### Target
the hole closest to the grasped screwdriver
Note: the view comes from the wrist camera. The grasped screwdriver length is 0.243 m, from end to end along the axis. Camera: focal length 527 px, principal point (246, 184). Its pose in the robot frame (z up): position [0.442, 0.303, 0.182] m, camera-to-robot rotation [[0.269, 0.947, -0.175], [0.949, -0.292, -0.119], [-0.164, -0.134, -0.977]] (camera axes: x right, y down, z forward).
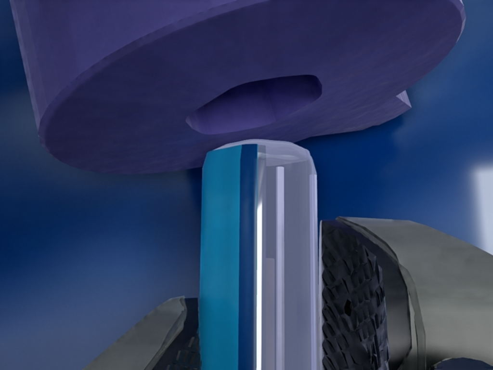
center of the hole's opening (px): (255, 107)
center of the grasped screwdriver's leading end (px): (260, 146)
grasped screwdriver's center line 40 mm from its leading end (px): (260, 355)
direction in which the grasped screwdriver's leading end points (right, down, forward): [0.01, -0.99, 0.16]
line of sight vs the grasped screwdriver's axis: 77°
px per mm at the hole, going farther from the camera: 1.8
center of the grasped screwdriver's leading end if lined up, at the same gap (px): (261, 125)
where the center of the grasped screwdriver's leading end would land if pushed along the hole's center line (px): (256, 131)

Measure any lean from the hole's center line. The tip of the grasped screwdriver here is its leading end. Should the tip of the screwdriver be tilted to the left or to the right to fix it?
The tip should be tilted to the left.

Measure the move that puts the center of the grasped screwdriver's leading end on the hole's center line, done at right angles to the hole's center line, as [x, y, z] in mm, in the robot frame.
[0.0, 2.2, 14.8]

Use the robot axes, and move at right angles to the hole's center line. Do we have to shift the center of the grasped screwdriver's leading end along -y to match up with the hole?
no

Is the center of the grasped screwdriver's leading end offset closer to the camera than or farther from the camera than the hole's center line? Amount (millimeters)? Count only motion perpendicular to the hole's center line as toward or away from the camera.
farther, 14.9 mm

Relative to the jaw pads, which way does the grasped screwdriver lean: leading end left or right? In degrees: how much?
right, 3°

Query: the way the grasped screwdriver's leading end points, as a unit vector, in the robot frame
[-0.96, 0.28, -0.02]
